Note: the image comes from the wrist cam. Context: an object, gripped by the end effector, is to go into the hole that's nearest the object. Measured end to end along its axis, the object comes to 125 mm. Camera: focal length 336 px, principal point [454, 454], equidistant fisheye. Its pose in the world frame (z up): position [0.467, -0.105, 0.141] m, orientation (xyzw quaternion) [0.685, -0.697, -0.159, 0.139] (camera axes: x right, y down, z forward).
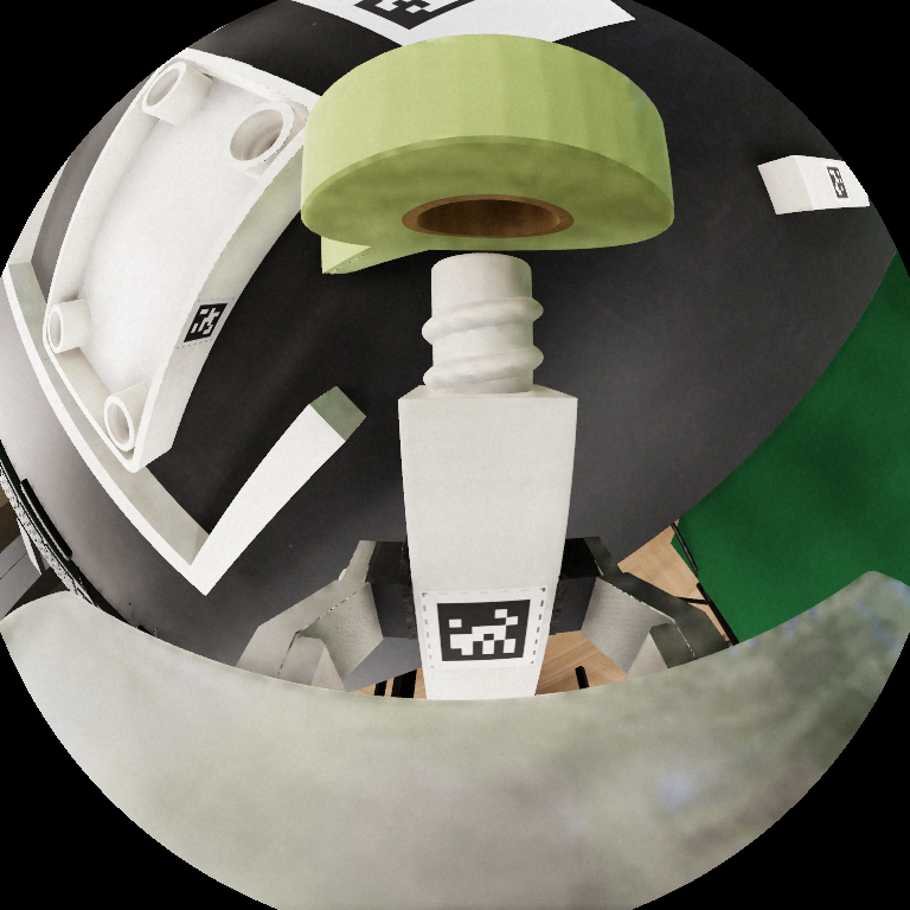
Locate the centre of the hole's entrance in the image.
[487, 221]
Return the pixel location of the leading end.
[481, 266]
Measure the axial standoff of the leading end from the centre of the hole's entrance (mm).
9.9 mm
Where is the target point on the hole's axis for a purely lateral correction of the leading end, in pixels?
[488, 266]
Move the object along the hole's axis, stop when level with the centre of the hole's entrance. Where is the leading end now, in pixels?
[480, 221]
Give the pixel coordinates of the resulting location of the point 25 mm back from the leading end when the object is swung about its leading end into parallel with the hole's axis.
[481, 382]
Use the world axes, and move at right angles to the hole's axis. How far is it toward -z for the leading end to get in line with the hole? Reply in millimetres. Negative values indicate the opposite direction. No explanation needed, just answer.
-0.3
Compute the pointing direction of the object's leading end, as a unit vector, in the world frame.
[0.99, 0.00, -0.15]
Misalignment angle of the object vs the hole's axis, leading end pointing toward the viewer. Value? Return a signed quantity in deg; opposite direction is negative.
-8
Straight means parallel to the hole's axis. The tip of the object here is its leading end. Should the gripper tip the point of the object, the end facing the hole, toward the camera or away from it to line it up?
Toward the camera
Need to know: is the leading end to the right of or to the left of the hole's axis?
Left
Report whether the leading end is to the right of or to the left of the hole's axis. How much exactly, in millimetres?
Left, 1.5 mm
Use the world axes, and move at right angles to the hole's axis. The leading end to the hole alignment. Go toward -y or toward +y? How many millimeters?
-y, 1.5 mm
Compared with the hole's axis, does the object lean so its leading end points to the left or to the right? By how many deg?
Left, 1°
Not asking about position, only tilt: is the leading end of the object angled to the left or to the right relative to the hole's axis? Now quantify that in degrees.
Left, 1°
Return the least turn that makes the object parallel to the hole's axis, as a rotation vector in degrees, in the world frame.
[0, -8, 0]
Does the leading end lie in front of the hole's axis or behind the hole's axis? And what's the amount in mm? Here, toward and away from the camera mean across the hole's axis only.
Behind, 0.2 mm
